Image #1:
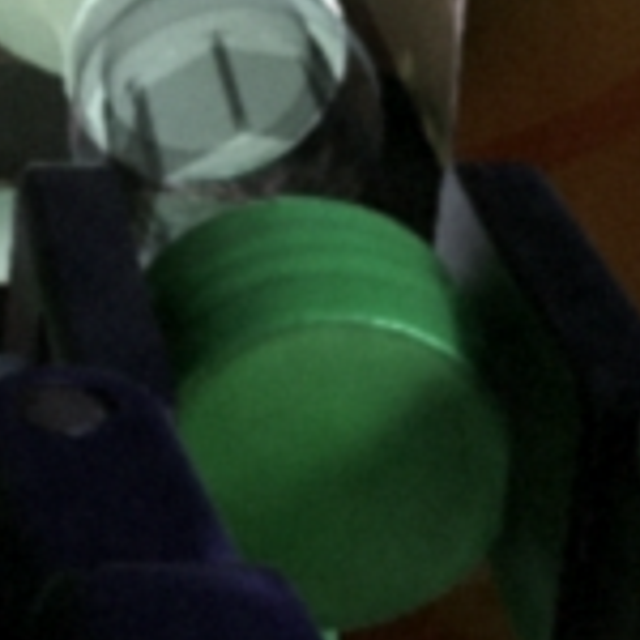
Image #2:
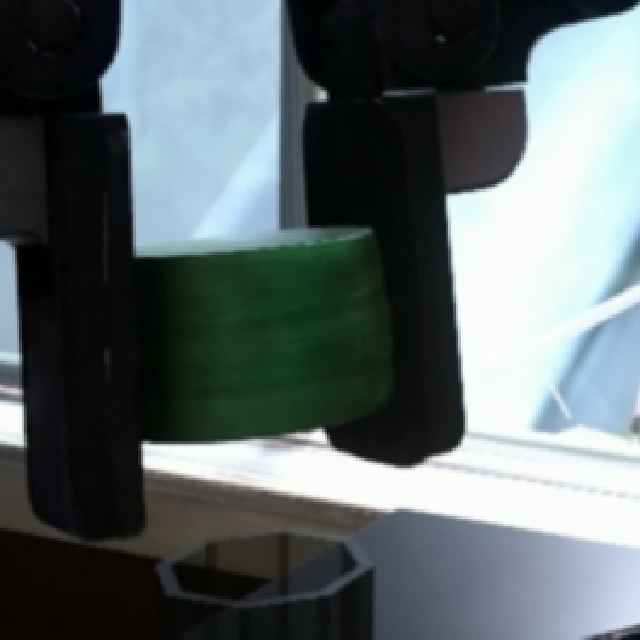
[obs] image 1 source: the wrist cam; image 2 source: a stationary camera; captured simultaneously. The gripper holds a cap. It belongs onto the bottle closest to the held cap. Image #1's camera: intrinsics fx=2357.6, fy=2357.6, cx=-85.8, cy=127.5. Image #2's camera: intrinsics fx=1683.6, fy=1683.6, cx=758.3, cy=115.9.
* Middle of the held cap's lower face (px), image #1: (288, 350)
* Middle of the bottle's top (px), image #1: (259, 234)
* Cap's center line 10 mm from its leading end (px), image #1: (310, 422)
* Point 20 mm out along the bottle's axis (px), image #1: (307, 394)
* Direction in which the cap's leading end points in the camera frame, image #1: [0.00, -0.40, 0.92]
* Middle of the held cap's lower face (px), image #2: (261, 417)
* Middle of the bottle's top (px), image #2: (265, 565)
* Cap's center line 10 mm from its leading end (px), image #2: (252, 316)
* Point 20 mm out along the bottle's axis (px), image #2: (266, 367)
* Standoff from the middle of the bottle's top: 15.0 mm
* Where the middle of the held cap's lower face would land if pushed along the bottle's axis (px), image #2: (260, 565)
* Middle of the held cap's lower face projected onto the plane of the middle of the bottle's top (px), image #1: (253, 233)
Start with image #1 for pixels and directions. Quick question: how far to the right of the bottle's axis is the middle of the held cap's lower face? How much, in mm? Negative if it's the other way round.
-0.4
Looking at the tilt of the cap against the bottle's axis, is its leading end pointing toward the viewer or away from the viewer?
Away
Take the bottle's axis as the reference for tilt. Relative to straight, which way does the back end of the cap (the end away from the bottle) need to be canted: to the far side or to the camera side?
Far side
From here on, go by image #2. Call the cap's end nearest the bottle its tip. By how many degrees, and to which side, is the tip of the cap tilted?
5° to the right
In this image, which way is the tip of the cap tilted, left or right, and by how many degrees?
Right, 5 degrees
